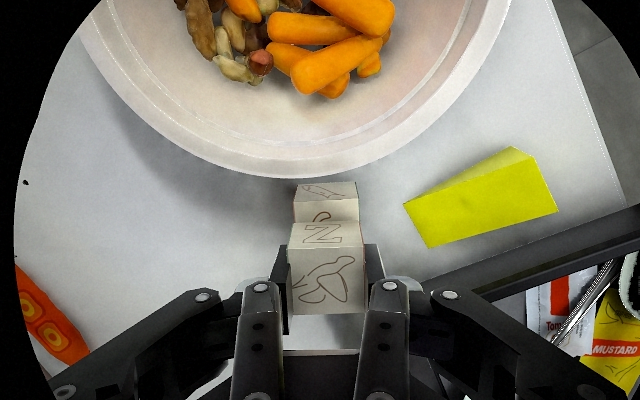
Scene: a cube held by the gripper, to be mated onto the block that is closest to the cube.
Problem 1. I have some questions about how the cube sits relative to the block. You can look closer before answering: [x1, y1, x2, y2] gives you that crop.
[210, 140, 400, 330]
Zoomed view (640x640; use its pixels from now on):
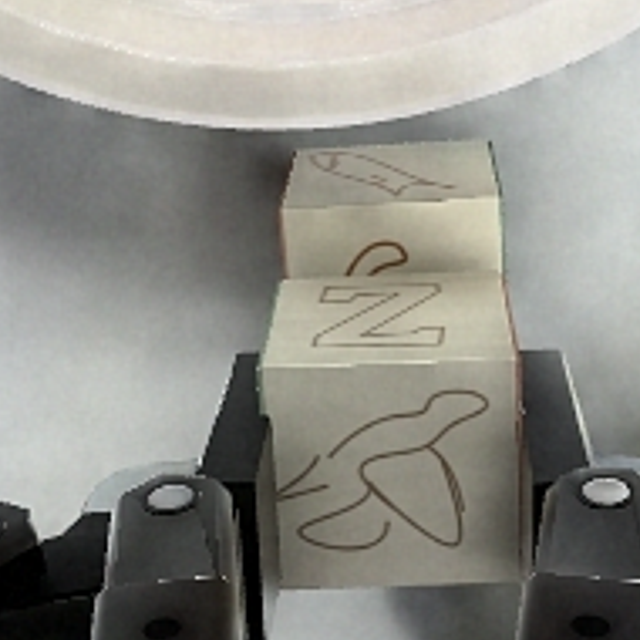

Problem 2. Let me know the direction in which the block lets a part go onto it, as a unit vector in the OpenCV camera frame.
[0.02, -0.31, 0.95]

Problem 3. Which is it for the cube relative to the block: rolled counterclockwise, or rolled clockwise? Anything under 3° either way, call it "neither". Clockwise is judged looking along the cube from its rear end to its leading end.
neither

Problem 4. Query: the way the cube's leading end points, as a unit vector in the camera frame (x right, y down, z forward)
[0.02, -0.30, 0.95]

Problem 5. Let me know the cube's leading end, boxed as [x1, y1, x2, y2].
[277, 268, 509, 475]

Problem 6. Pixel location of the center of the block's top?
(396, 304)

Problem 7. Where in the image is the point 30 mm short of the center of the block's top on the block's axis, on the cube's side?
(395, 400)

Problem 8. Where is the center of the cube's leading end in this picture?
(395, 374)

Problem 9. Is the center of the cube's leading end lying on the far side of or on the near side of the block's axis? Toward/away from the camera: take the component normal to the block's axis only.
Far side

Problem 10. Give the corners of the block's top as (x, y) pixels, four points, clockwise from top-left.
(275, 208), (504, 195), (512, 397), (294, 409)

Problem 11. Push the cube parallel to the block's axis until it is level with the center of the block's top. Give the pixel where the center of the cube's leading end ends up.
(395, 366)

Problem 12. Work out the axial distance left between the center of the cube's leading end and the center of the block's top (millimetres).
3 mm
